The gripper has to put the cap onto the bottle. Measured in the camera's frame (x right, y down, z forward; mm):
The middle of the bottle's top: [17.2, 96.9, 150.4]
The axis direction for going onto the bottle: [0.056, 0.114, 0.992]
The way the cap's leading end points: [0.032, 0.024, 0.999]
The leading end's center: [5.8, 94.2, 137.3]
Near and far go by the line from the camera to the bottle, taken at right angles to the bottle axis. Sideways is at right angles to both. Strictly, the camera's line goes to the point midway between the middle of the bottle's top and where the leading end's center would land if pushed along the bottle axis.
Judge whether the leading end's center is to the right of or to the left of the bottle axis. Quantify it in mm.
10.6 mm left

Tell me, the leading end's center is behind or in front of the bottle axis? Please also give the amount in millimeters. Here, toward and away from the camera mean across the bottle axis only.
1.5 mm in front

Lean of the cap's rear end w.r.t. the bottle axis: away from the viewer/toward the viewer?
Away

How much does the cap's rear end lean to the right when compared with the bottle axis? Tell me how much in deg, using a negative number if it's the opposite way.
1.2
